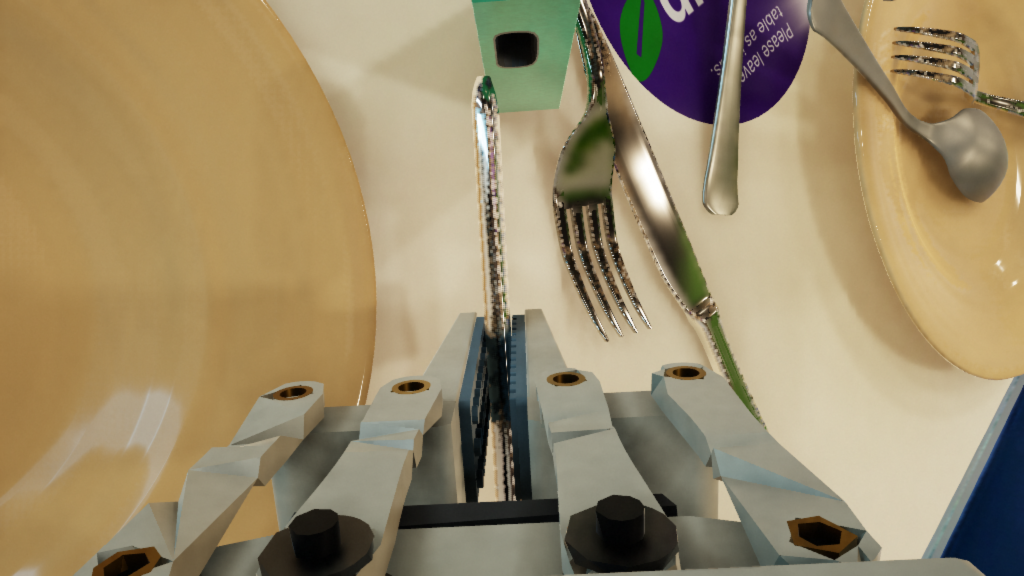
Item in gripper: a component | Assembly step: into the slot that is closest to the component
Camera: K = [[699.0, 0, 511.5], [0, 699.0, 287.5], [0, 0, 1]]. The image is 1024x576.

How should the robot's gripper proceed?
Move the component 7.8 mm right and 2.6 mm to the far side. Then guide it straight in.
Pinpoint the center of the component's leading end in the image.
(484, 80)
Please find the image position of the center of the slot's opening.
(516, 50)
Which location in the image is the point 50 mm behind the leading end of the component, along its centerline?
(495, 301)
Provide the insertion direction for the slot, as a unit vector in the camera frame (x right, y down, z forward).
[-0.07, -1.00, 0.00]
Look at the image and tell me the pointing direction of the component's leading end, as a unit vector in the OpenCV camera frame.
[-0.05, -1.00, -0.01]
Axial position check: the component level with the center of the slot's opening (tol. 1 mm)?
no
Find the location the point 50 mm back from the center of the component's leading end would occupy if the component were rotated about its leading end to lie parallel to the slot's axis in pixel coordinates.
(499, 301)
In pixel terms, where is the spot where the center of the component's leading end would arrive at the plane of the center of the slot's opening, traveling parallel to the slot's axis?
(482, 49)
